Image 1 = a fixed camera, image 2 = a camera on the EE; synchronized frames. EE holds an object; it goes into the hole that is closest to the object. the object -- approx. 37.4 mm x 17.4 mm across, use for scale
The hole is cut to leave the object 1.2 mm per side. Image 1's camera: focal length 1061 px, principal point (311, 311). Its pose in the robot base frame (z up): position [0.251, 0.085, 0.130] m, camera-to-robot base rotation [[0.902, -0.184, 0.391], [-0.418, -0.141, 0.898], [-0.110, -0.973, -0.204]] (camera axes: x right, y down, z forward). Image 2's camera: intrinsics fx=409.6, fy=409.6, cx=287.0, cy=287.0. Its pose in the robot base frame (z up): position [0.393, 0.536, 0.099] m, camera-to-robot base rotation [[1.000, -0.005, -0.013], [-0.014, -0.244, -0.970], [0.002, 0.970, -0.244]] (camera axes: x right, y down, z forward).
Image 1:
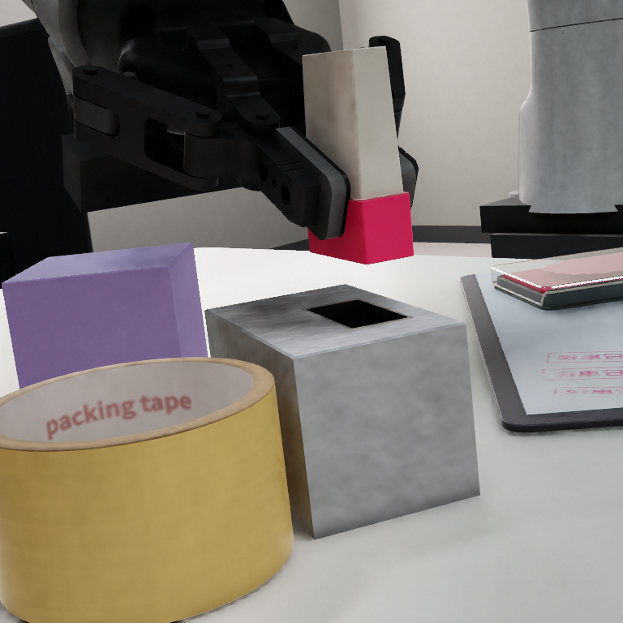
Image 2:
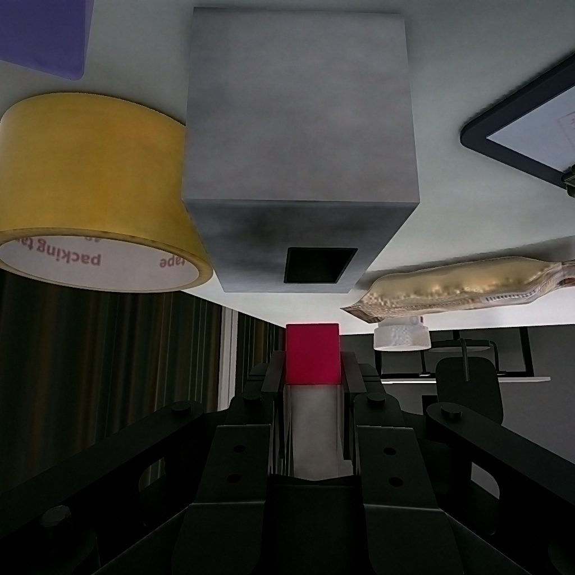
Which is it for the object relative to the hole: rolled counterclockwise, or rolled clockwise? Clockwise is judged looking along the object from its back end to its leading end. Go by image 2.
Counterclockwise

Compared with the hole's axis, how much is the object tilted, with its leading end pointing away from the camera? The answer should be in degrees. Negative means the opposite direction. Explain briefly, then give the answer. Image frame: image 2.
If it were straight, the object would be seen about 82° from end-on
It's seen about 83° from end-on
Its back end leans 83 - 82 = 1° farther from the camera, so its leading end points closer to the camera
=> -1

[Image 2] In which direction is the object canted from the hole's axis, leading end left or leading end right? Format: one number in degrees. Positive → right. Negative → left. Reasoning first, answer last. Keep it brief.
Leading end at (312, 330)
30 mm back along its center line: (314, 414)
If it were straight, that would be at (313, 414)
The difference has a component of 0.5 px right
At about 2.83 px/mm, that's 0.5 / 2.83 = 0.2 mm
Its back end leans asin(0.2 / 30) = 0° that way
=> 0

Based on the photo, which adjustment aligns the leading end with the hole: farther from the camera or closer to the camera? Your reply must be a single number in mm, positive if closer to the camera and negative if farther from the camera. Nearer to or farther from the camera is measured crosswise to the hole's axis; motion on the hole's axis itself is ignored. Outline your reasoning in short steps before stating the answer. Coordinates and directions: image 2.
Image 2: leading end at (312, 330), hole at (315, 268)
Image 1: leading end at (360, 254), hole at (355, 313)
Let g be the gap along the axis, d the offset away from image 2's camera, and s the offset to the right in image 2
s ≈ -1.7 mm
In image 2 it looks 23.1 mm out along the axis: 0.96 g + 0.29 d = 23.1
In image 1 it looks 3.5 mm across the axis (right is positive): 0.48 d + 0.88 s = 3.5
Solving: g = 20.9 mm, d = 10.4 mm
=> 10.4

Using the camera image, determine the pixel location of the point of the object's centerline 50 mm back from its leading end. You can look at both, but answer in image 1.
(346, 94)

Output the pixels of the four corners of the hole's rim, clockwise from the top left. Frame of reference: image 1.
(305, 309), (358, 299), (409, 317), (352, 328)

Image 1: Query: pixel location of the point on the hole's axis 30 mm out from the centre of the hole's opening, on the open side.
(345, 223)

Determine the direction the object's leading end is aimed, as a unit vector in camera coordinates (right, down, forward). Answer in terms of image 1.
[0.10, 0.97, 0.22]

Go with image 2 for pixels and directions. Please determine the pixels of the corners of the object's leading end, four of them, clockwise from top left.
(285, 323), (339, 323), (333, 335), (291, 336)

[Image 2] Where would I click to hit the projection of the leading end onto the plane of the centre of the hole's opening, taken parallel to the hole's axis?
(311, 275)

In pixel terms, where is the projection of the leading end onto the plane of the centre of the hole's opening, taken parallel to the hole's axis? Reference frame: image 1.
(366, 318)
